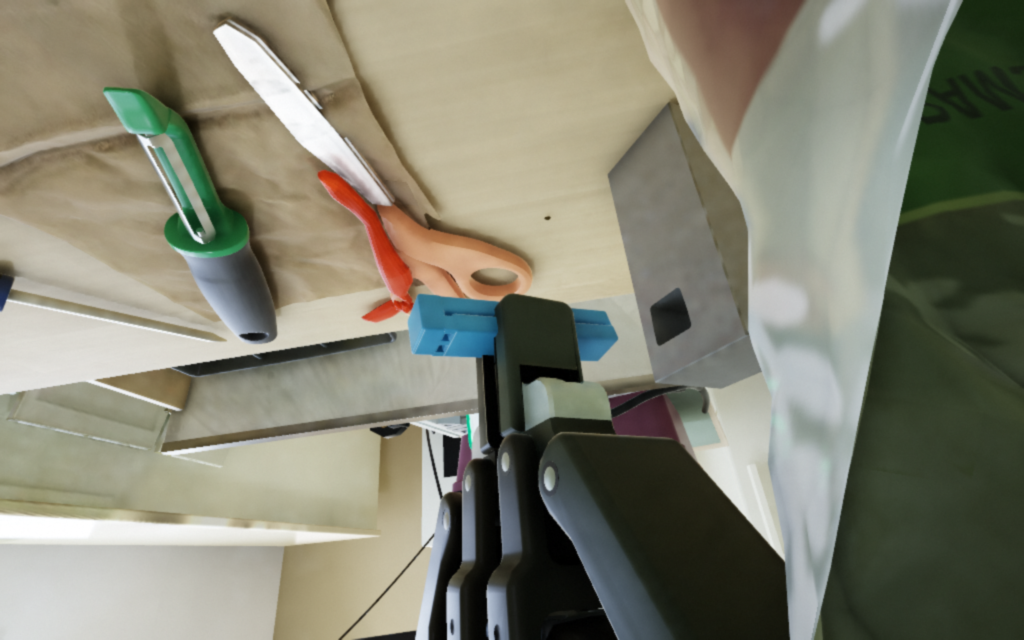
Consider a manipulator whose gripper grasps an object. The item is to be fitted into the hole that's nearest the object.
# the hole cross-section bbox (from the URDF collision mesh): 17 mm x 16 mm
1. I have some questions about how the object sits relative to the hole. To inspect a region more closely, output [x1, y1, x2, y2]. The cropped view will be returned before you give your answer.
[420, 200, 740, 520]
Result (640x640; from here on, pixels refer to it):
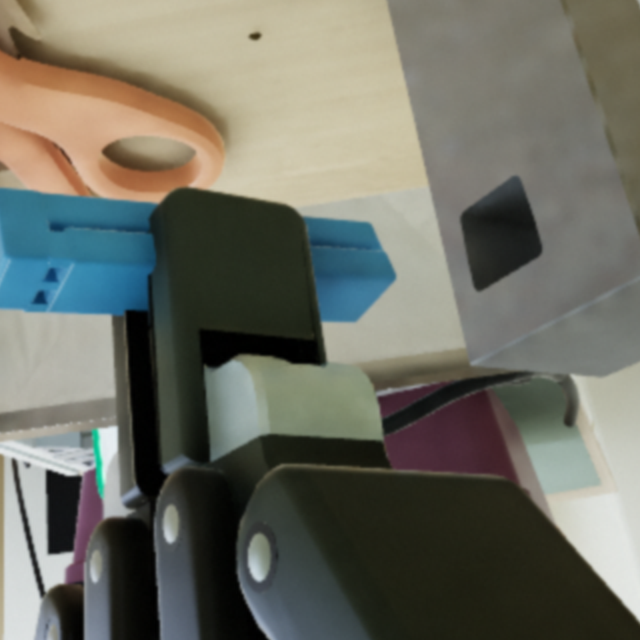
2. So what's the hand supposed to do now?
Swing the object's tail end 4 degrees toward the top of the picture and 3 degrees further from the camera, pivoting on its leading end. Twist it 12 degrees clockwise, as seen from its tail end. Move the object 9 mm toward the top of the picture and 8 mm further from the camera. Then push it straight in.
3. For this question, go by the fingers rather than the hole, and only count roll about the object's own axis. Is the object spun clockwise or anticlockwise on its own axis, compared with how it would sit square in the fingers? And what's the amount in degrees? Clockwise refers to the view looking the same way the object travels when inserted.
11 degrees anticlockwise
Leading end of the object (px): [368, 272]
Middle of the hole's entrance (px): [497, 233]
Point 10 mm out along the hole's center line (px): [452, 226]
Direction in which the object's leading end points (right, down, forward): [0.89, 0.06, 0.45]
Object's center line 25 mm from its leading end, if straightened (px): [225, 253]
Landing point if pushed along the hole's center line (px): [520, 292]
